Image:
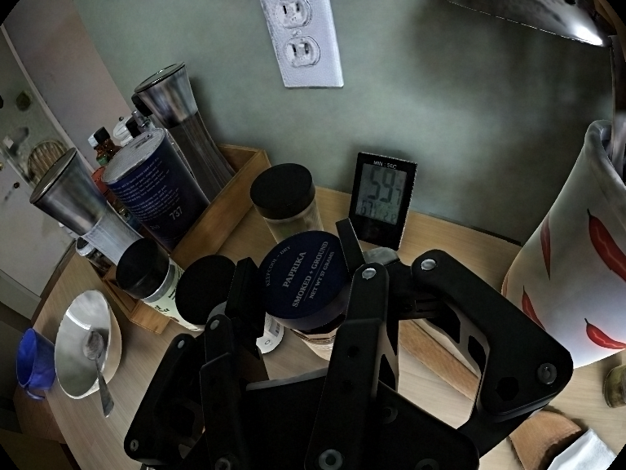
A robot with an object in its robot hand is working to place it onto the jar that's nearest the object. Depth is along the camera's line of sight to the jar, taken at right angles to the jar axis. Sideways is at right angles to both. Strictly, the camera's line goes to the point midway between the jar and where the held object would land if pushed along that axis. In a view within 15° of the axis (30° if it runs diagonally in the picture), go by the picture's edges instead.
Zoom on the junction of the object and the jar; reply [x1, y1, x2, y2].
[250, 210, 410, 370]
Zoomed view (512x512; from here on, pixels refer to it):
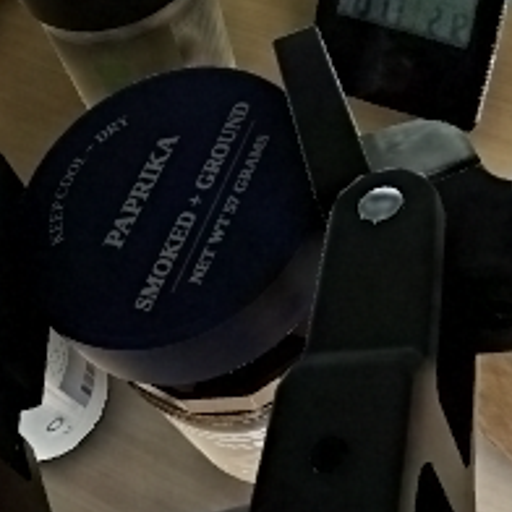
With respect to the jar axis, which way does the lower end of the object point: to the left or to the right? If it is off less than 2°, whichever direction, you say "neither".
right
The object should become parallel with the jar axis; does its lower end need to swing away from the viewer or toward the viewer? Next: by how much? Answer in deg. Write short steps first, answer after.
Lower end at [189, 238]
10 mm back along its center line: [163, 204]
If it were straight, that would be at [175, 210]
The difference has a component of 10.7 px away from the viewer
At about 5.83 px/mm, that's 10.7 / 5.83 = 1.8 mm
Its upper end leans asin(1.8 / 10) = 10° that way, so its lower end points toward the viewer
Answer: away, 10°
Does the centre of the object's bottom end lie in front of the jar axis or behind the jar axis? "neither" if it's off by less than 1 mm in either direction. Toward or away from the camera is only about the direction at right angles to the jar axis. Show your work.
Lower end at [189, 238], jar at [212, 277]
Gap along the axis ≈ 13.5 mm
Pushed straight on, it lands at [205, 270]
Its miss has a component of 10.0 px away from the viewer
Scale that way ≈ 5.26 px/mm
Offset = 10.0 / 5.26 = 1.9 mm
Answer: behind
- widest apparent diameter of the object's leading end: 315 px
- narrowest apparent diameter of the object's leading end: 246 px
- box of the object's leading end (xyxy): [51, 112, 343, 386]
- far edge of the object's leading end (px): [144, 136]
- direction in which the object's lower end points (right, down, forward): [0.37, 0.64, 0.68]
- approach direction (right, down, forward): [0.19, 0.57, 0.80]
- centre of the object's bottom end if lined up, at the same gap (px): [197, 245]
